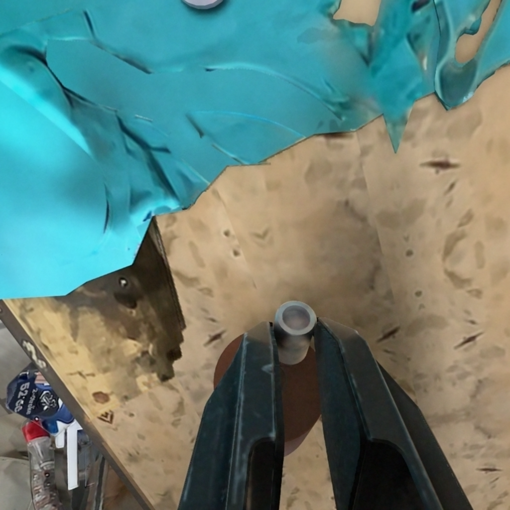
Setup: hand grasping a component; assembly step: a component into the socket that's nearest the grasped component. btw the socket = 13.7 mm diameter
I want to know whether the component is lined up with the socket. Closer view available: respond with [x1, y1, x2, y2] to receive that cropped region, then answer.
[210, 300, 360, 450]
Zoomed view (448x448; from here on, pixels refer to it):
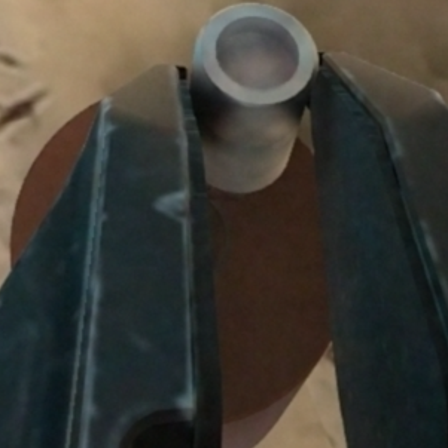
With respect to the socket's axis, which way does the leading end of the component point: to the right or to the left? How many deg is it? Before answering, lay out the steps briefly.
Leading end at x=222, y=198
30 mm back along its center line: x=251, y=77
If it were straight, that would be at x=252, y=81
The difference has a component of 2.3 px to the left
At about 10.29 px/mm, that's 2.3 / 10.29 = 0.2 mm
Its back end leans asin(0.2 / 30) = 0° that way
Answer: 0 degrees
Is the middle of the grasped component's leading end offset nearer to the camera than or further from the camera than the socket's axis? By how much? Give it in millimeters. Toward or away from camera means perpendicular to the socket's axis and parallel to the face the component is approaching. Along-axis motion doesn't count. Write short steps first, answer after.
Leading end at x=222, y=198, socket at x=180, y=234
Gap along the axis ≈ 26.8 mm
Pushed straight in, it lands at x=203, y=270
Its miss has a component of 28.0 px nearer to the camera
Scale that way ≈ 6.95 px/mm
Offset = 28.0 / 6.95 = 4.0 mm
Answer: nearer, 4.0 mm
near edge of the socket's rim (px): x=169, y=281
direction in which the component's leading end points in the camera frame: [-0.03, 0.66, 0.75]
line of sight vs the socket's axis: 20 degrees
